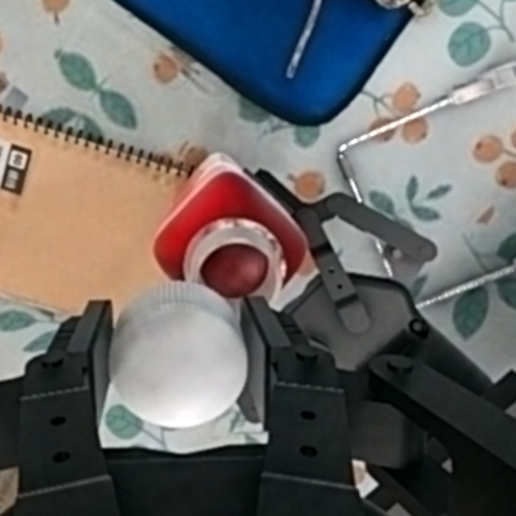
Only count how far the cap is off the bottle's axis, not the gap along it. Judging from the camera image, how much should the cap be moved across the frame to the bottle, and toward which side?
21.5 mm toward the right
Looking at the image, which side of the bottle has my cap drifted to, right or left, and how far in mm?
Left, 21.5 mm
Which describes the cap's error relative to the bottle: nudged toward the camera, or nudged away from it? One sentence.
It's nudged away from the camera.
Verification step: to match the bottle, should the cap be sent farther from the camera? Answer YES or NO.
NO
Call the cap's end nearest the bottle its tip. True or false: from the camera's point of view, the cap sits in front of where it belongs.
False
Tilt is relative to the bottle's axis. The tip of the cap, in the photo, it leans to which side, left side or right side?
left
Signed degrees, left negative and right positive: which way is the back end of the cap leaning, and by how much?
+3.1°
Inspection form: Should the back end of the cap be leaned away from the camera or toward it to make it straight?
The back end should be leaned 5.3° toward the camera.
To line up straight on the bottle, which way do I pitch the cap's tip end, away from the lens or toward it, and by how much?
Away from the lens, 5.3°
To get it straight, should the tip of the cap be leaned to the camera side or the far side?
Lean it 5.3° to the far side.
